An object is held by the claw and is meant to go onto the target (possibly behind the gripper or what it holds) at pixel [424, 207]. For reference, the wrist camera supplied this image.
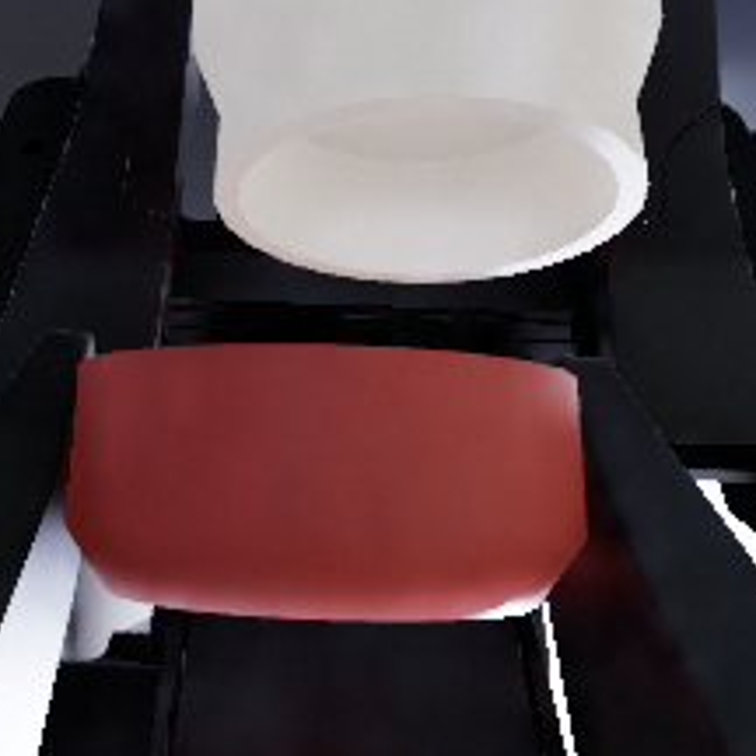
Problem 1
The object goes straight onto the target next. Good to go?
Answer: Not yet. Tilt the object's back end 9 degrees toward the camera, pivoting on its leading end. Move the object 8.4 mm right and 11.7 mm toward the camera. Then slide it straight on.
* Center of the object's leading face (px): x=323, y=379
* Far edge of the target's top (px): x=416, y=283
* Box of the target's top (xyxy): [215, 98, 650, 281]
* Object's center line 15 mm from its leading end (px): x=320, y=567
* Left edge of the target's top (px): x=213, y=206
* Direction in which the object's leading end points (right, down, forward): [0.03, -0.94, 0.33]
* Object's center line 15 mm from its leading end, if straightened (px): x=319, y=566
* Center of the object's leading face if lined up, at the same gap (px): x=428, y=339
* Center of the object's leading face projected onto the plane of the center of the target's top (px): x=325, y=260
